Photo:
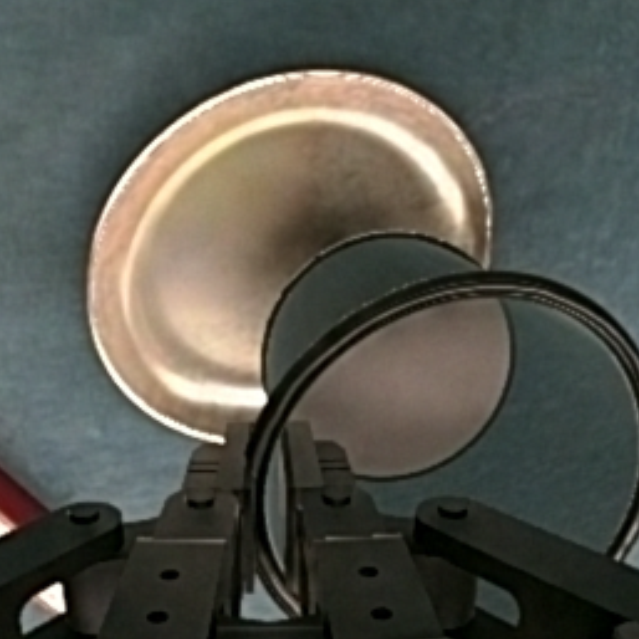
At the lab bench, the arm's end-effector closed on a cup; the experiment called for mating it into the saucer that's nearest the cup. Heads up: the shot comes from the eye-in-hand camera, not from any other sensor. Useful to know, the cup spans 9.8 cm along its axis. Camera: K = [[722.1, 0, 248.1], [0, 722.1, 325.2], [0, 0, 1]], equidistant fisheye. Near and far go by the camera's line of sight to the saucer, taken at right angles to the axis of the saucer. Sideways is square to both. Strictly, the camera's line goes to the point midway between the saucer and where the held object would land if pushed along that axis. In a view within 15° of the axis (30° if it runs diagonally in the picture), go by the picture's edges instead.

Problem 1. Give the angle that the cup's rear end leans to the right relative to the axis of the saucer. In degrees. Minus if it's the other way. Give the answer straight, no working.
-1

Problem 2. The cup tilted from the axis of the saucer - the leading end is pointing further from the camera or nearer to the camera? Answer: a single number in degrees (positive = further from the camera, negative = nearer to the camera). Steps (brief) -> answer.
If it were straight, the cup would be seen about 45° from end-on
It's seen about 20° from end-on
Its rear end leans 45 - 20 = 25° nearer to the camera, so its leading end points further from the camera
Final answer: 25

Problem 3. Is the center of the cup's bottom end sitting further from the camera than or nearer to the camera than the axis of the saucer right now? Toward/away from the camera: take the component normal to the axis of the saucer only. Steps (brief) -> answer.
Leading end at (390, 360), saucer at (306, 282)
Gap along the axis ≈ 22.3 mm
Pushed straight in, it lands at (365, 322)
Its miss has a component of 65.3 px further from the camera
Scale that way ≈ 2.31 px/mm
Offset = 65.3 / 2.31 = 28.3 mm
Final answer: Further
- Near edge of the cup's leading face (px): (322, 251)
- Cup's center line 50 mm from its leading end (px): (425, 416)
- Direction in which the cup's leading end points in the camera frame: [0.00, -0.25, 0.97]
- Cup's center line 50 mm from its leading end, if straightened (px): (459, 466)
